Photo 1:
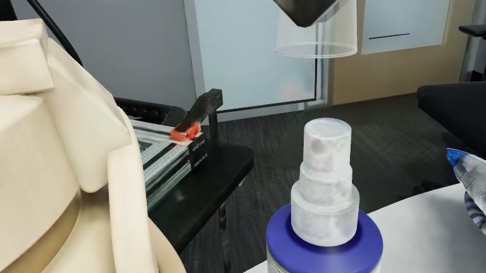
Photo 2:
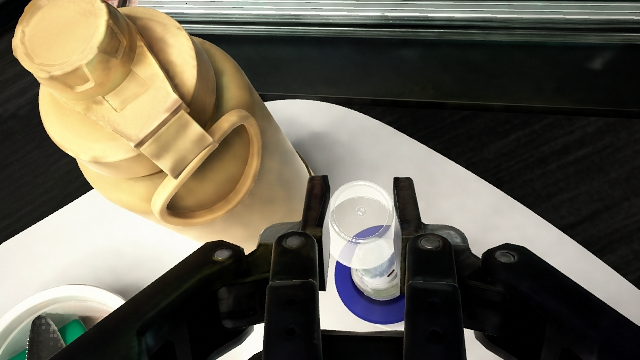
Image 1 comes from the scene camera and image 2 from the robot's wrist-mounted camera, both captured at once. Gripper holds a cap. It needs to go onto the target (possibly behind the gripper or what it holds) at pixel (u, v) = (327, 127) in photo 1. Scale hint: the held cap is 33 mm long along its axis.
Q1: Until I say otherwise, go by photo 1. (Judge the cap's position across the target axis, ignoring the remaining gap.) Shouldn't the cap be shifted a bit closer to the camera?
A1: No
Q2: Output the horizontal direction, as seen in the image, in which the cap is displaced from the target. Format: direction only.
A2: left
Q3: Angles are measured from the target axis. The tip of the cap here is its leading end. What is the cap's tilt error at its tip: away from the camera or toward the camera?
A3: The tip is off by 6° toward the camera.
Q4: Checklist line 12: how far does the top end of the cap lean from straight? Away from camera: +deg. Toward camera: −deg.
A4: 6°
